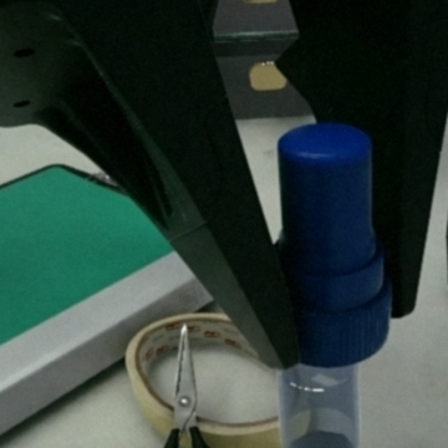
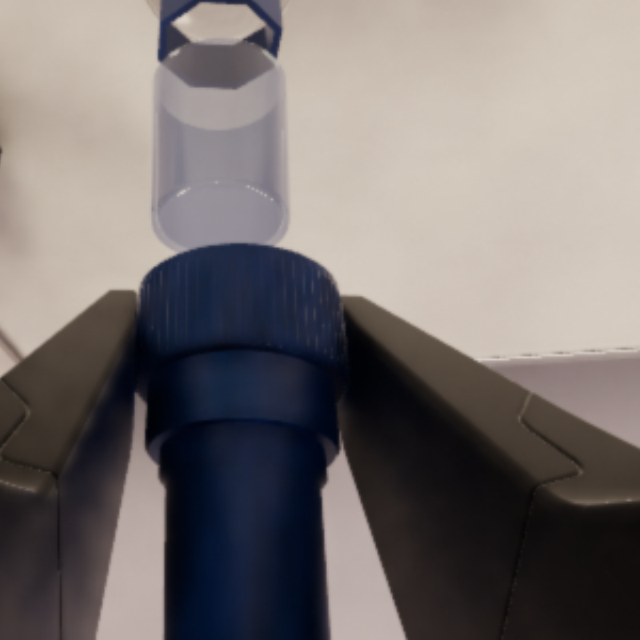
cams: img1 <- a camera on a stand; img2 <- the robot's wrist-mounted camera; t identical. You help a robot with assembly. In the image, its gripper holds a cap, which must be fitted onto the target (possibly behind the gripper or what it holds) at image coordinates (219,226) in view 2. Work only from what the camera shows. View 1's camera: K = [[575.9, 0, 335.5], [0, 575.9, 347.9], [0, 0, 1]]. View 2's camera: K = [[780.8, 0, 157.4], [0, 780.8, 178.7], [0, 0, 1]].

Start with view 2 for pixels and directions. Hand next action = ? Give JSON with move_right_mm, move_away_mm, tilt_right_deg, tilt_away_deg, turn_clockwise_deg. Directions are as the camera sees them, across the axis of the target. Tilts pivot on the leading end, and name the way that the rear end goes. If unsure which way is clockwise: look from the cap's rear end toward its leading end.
{"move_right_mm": -2.3, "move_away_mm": -2.4, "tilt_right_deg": 0, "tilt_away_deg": 1, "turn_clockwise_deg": 0}
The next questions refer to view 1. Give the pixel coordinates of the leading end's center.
[329, 328]
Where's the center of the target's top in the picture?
[317, 361]
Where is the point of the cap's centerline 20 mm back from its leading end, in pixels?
[327, 255]
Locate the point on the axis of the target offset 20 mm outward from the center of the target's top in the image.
[314, 295]
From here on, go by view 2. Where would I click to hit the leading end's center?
[237, 297]
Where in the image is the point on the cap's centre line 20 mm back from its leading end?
[241, 438]
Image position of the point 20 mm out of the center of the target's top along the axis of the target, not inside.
[220, 352]
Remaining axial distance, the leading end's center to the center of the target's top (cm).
1.1 cm
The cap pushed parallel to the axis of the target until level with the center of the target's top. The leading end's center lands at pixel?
[236, 235]
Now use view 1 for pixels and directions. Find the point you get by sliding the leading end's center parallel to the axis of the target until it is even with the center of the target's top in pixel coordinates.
[330, 361]
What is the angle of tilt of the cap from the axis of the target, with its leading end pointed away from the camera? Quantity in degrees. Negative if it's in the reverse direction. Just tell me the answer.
-1
